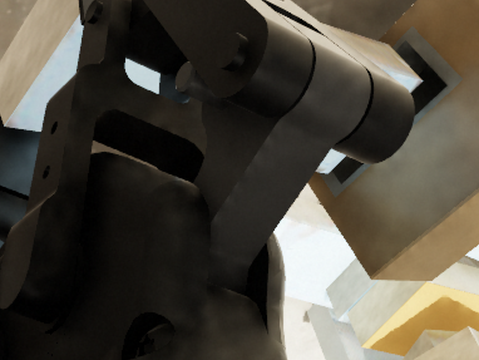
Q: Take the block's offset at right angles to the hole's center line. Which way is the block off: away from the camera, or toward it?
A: away

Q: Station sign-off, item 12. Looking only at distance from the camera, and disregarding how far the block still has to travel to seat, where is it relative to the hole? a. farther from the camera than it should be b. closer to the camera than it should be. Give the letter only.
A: a

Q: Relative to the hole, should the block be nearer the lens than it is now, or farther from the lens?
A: Nearer
